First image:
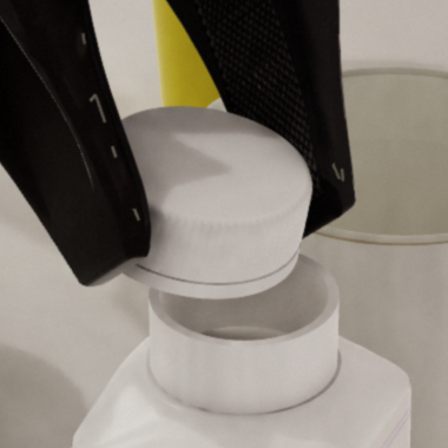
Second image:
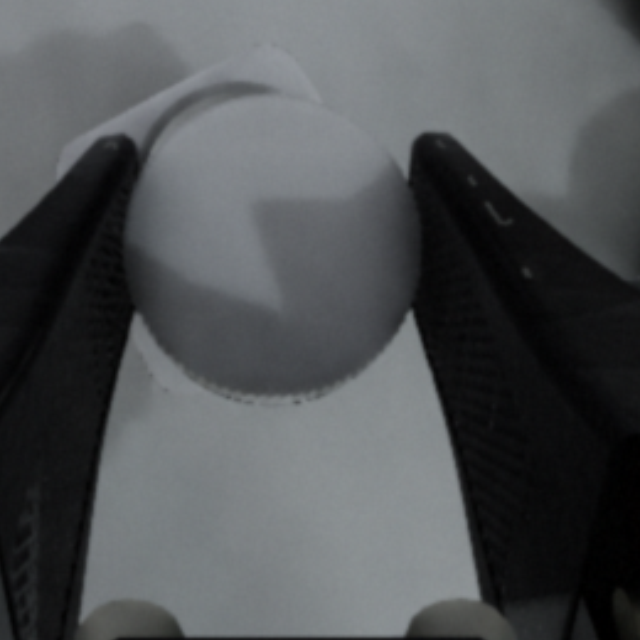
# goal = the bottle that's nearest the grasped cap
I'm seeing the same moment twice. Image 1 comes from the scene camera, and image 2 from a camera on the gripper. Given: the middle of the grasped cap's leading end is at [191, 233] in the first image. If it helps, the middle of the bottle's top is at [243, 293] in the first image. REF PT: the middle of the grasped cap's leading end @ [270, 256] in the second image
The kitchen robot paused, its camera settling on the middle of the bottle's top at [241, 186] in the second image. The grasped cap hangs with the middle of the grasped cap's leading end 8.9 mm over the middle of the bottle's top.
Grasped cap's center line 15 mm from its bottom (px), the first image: [204, 169]
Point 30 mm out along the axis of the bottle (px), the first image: [244, 158]
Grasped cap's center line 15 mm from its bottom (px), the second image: [271, 233]
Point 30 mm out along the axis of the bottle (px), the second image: [260, 154]
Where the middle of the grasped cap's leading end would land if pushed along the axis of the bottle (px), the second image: [264, 259]
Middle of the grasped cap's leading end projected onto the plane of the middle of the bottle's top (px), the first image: [192, 272]
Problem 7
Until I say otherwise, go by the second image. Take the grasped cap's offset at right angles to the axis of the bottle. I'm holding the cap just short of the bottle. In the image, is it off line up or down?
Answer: down
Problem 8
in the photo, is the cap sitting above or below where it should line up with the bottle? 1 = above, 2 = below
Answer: 2
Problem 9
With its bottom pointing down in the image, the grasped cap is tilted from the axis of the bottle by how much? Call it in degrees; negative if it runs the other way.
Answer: 8
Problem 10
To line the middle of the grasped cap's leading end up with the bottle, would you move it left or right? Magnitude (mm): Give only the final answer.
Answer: Left, 3.9 mm
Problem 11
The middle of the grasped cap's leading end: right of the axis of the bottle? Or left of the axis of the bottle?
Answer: Right
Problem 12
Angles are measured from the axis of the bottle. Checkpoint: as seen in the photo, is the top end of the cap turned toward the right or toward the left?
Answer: left
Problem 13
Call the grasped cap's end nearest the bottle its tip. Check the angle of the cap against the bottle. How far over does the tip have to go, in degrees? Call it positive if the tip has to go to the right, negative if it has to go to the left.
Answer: -6°
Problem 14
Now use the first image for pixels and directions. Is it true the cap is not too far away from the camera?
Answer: No
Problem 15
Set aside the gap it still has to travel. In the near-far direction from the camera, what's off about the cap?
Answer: It's too far from the camera.
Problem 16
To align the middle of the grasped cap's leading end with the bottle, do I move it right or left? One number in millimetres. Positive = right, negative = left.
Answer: 10.0
